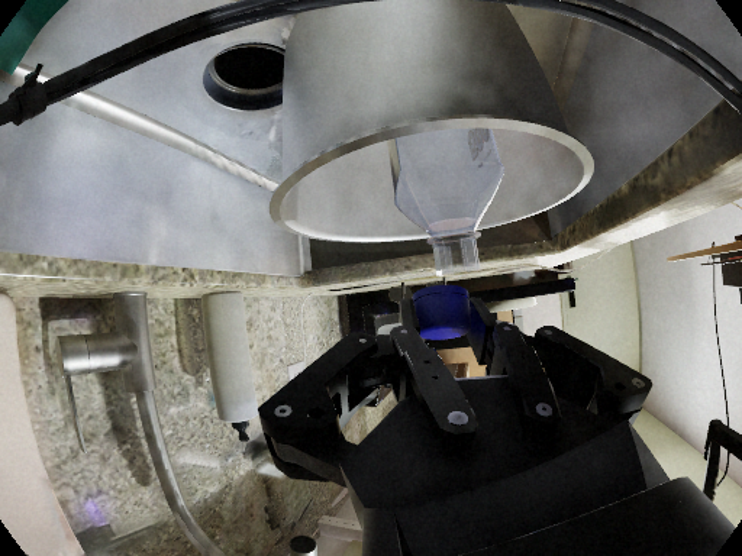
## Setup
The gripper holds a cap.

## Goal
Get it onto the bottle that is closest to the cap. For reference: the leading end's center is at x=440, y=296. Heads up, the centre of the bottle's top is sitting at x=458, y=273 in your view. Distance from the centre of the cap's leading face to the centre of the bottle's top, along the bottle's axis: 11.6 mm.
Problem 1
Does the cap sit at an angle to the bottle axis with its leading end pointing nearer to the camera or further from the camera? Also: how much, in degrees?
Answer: 21 deg further

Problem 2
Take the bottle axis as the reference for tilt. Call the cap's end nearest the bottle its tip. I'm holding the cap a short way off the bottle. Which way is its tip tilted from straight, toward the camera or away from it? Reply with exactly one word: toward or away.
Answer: away

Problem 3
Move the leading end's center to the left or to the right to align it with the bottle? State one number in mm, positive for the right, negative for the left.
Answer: +12.1

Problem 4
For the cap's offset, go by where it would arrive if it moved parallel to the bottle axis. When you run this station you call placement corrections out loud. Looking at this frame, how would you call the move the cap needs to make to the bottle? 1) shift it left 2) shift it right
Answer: 2

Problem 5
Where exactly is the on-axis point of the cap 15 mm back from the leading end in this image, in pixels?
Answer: x=442, y=321

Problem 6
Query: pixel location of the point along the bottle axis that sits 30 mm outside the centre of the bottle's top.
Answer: x=464, y=325

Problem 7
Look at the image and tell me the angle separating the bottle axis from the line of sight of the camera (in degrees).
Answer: 86

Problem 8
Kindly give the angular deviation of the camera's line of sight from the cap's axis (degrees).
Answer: 69

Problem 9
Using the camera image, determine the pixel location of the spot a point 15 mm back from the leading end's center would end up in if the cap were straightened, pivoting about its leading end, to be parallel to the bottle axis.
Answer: x=443, y=322

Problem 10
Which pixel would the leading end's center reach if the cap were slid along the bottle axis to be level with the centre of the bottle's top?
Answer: x=437, y=275
